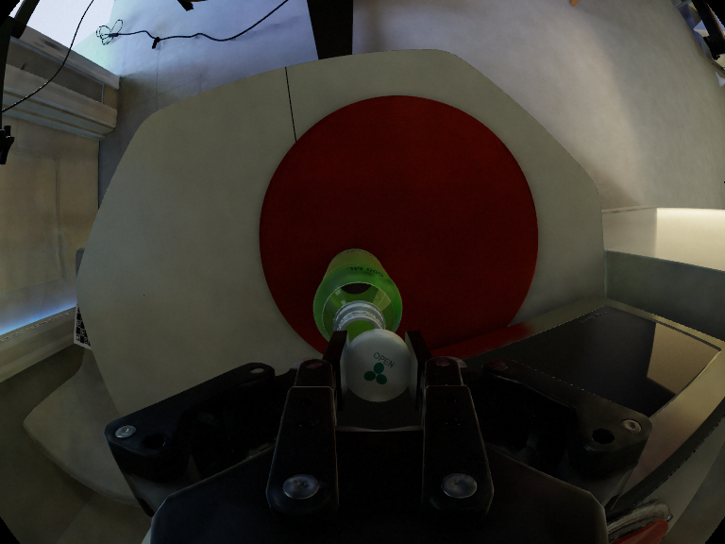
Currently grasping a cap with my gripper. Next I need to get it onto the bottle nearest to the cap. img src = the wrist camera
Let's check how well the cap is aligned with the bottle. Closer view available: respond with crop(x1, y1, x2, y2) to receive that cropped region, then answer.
crop(320, 310, 440, 430)
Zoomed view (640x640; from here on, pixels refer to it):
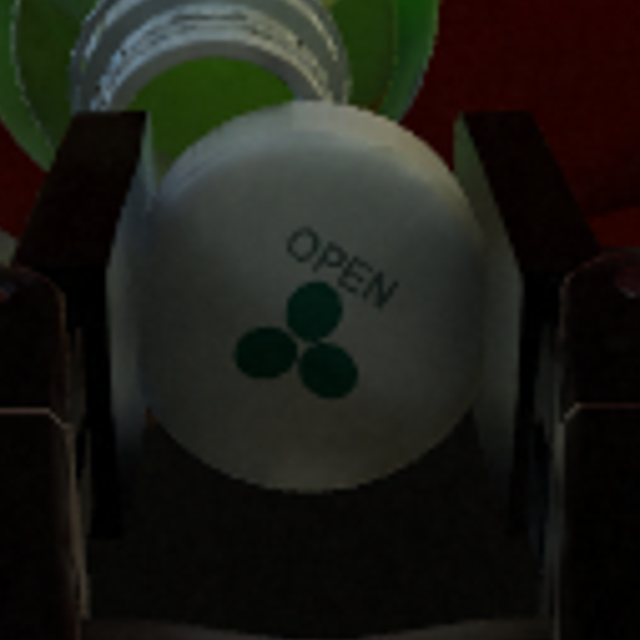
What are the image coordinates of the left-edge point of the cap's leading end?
(139, 288)
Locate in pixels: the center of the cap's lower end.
(308, 266)
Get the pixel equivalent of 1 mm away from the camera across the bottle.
8.9
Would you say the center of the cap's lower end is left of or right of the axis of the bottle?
Right
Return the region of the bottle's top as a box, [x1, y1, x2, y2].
[97, 40, 333, 258]
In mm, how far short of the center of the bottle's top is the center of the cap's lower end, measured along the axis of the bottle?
28 mm
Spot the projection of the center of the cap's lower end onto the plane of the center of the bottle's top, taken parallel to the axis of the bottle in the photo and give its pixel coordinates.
(285, 149)
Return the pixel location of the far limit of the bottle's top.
(231, 259)
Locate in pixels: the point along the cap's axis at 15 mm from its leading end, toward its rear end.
(309, 312)
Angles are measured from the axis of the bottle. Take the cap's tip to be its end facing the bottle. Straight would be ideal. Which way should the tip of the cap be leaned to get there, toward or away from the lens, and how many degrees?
Toward the lens, 12°
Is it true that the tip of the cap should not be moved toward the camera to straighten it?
No
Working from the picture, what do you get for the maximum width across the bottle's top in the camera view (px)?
240 px
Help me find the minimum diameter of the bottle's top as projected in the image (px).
218 px
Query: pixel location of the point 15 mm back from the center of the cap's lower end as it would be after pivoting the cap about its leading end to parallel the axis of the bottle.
(325, 347)
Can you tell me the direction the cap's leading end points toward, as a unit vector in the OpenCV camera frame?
[0.05, 0.05, 1.00]
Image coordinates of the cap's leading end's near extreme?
(287, 100)
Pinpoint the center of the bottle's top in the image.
(215, 152)
